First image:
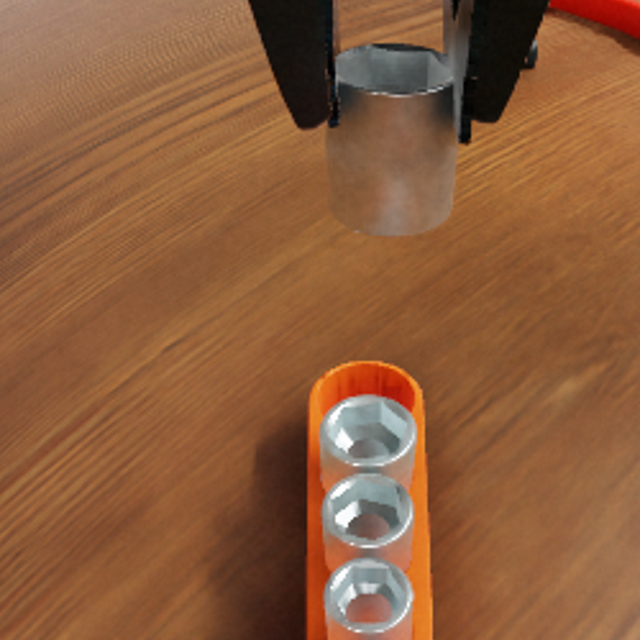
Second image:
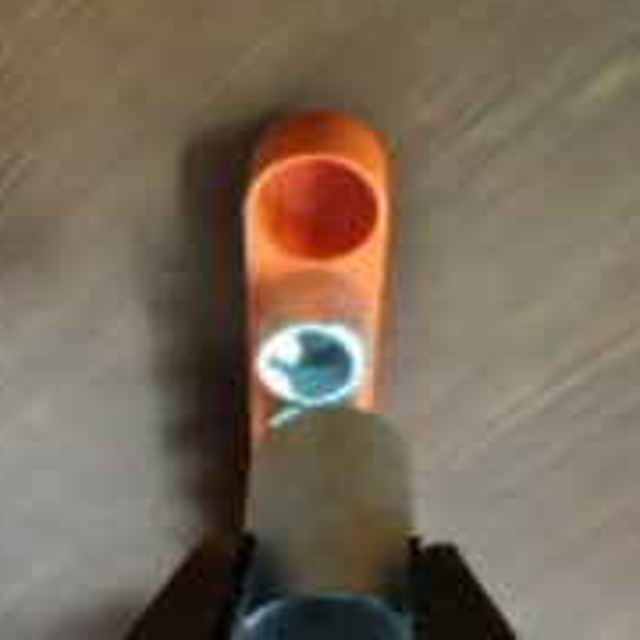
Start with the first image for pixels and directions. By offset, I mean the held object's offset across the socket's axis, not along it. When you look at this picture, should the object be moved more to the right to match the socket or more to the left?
left

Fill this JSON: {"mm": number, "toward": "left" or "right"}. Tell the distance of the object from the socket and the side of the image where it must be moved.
{"mm": 3, "toward": "left"}

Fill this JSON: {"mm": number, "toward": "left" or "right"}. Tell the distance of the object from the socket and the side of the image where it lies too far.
{"mm": 3, "toward": "right"}

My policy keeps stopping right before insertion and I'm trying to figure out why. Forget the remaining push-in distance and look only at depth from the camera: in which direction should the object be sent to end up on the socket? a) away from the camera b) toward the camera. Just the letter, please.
a
